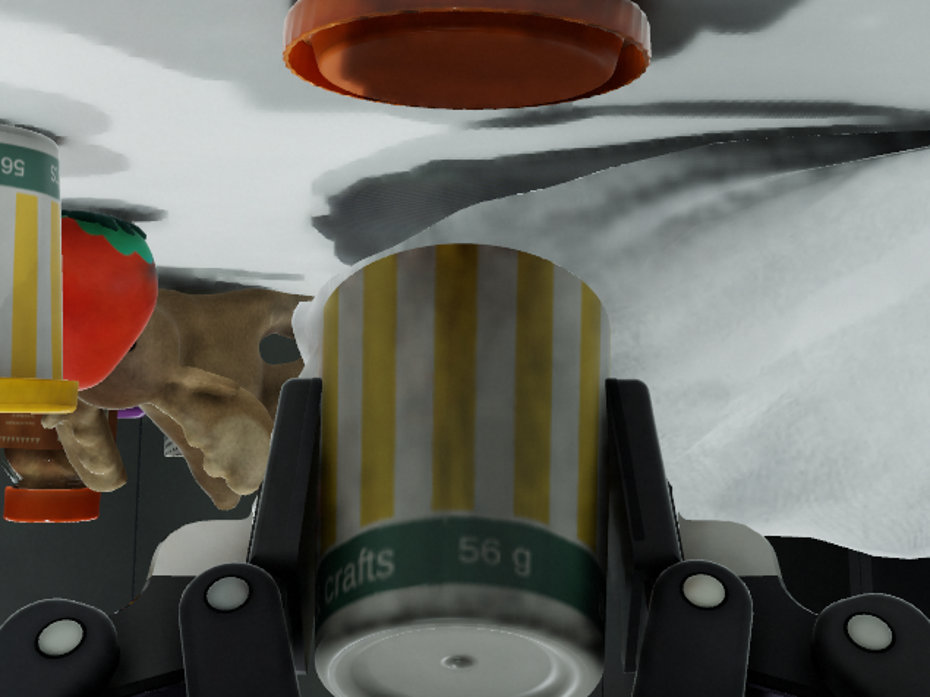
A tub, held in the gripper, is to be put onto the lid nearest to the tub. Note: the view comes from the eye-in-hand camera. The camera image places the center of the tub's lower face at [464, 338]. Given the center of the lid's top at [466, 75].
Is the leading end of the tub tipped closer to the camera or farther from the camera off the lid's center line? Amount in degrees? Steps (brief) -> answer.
If it were straight, the tub would be seen about 87° from end-on
It's seen about 53° from end-on
Its rear end leans 87 - 53 = 34° closer to the camera, so its leading end points farther from the camera
Answer: farther, 34 degrees

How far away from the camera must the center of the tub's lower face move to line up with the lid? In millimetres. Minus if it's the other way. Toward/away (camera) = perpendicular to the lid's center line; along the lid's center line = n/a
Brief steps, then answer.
Leading end at [464, 338], lid at [466, 75]
Gap along the axis ≈ 35.4 mm
Pushed straight on, it lands at [467, 121]
Its miss has a component of 45.8 px farther from the camera
Scale that way ≈ 1.62 px/mm
Offset = 45.8 / 1.62 = 28.3 mm
Answer: -28.3
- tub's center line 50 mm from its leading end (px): [459, 646]
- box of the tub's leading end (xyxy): [318, 242, 609, 418]
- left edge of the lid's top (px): [316, 73]
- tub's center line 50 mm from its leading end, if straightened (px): [460, 670]
